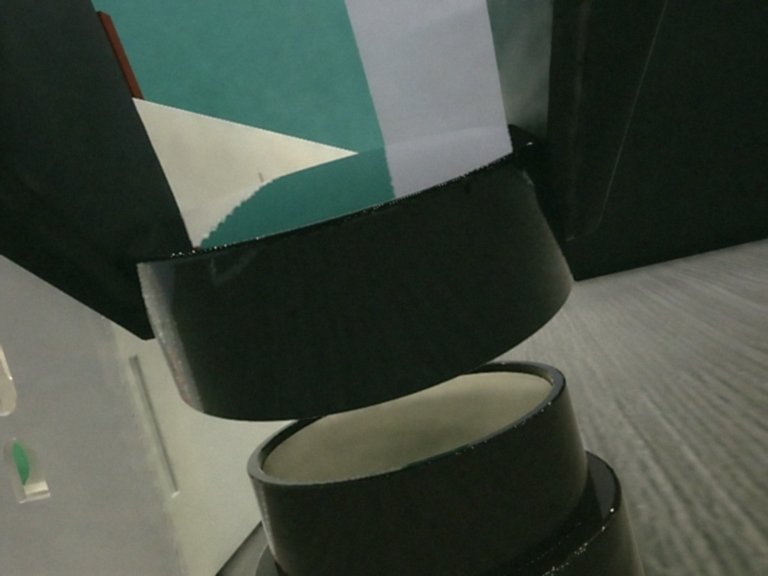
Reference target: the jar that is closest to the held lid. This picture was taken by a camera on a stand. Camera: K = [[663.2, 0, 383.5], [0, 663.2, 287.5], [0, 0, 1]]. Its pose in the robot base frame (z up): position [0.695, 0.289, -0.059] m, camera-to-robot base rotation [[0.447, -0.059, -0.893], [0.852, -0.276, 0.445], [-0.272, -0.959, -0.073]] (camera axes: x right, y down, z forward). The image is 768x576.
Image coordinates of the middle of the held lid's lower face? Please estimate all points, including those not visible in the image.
[371, 314]

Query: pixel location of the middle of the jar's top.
[403, 412]

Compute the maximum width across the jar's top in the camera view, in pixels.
334

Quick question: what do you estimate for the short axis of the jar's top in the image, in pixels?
89

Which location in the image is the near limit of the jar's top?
[419, 466]

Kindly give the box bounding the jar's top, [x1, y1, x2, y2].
[246, 359, 566, 486]

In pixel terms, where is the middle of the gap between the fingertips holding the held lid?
[361, 292]

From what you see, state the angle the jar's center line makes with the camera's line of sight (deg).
75.2

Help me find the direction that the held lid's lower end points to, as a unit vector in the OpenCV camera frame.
[0.26, 0.92, 0.29]

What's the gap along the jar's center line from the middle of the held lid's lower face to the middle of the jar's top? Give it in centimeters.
1.3 cm

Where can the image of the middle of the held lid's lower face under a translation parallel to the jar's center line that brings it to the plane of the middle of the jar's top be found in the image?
[403, 424]

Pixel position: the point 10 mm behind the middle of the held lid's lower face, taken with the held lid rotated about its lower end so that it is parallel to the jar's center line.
[347, 230]

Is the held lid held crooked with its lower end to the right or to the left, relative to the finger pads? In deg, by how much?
0.2 degrees left

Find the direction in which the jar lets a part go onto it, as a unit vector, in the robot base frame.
[0.00, 0.00, -1.00]

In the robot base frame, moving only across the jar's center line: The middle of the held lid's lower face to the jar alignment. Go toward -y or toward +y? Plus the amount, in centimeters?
0.3 cm +y

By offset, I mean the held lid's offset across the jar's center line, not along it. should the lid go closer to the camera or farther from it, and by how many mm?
farther from the camera, 5 mm

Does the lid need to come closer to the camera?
No.

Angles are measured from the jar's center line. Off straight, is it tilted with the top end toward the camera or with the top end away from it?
Top toward

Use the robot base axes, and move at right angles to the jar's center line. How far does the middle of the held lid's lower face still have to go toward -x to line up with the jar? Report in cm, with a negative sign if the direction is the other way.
0.5

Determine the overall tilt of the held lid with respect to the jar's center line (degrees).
12.9

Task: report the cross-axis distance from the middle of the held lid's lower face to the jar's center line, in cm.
0.5
